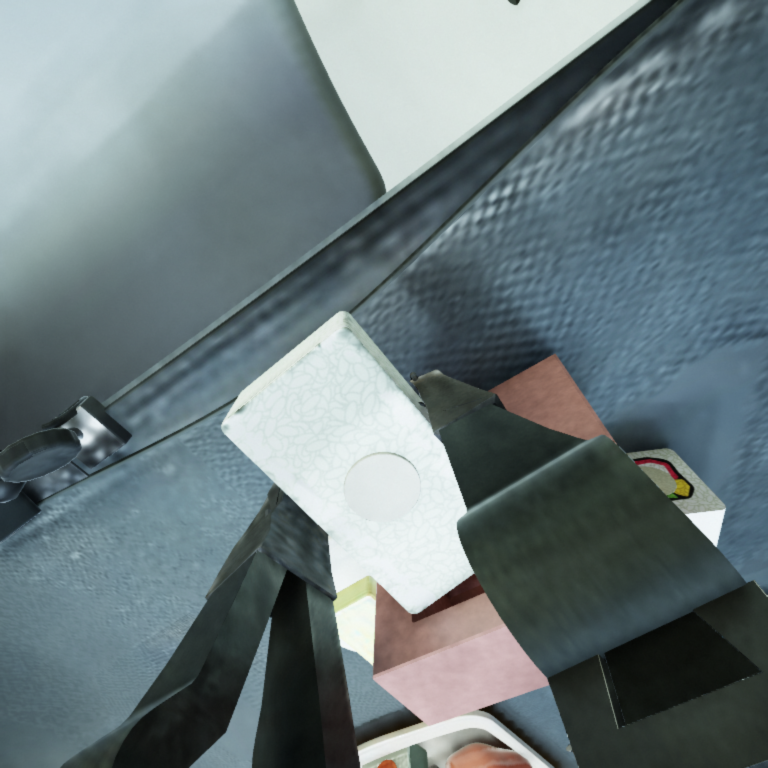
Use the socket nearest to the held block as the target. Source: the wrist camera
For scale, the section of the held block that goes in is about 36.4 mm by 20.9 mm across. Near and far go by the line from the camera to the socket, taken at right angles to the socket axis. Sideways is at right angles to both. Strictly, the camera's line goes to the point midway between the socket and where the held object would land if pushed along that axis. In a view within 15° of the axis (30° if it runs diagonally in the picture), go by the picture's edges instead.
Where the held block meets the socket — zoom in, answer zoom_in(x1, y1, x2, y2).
zoom_in(150, 338, 580, 768)
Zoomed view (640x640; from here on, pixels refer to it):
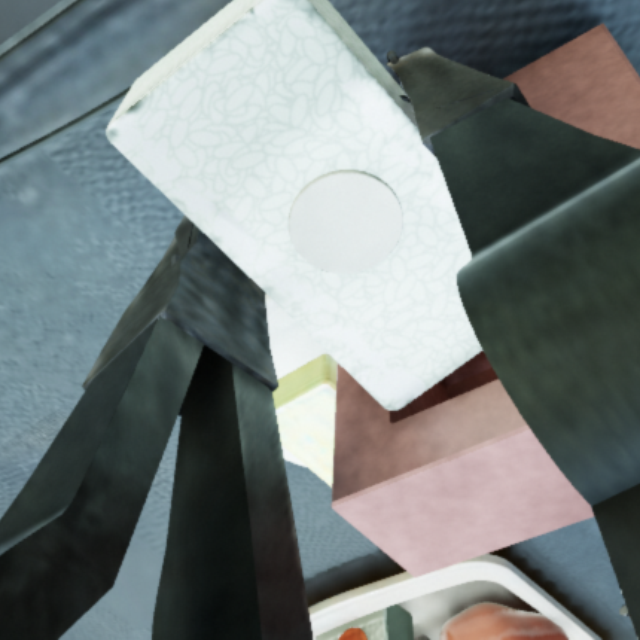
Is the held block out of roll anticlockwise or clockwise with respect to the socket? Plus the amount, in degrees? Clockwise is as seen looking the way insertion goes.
anticlockwise, 11.0°
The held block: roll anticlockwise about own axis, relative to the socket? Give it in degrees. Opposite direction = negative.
11.0
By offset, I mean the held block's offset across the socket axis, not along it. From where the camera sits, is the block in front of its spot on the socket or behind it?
behind
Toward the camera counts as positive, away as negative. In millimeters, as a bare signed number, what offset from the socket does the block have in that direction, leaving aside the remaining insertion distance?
-2
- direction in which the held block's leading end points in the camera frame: [0.63, 0.72, 0.29]
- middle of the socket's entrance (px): (474, 331)
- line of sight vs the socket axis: 46.1°
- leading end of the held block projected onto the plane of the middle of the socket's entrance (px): (467, 327)
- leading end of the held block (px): (460, 319)
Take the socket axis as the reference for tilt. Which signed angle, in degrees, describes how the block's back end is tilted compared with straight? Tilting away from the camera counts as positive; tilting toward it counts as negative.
+6.1°
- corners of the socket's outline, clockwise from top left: (386, 324), (554, 244), (586, 341), (389, 424)
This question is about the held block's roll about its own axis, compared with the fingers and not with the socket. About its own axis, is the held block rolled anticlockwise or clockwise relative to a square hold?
anticlockwise
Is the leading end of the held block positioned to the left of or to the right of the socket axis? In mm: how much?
0 mm
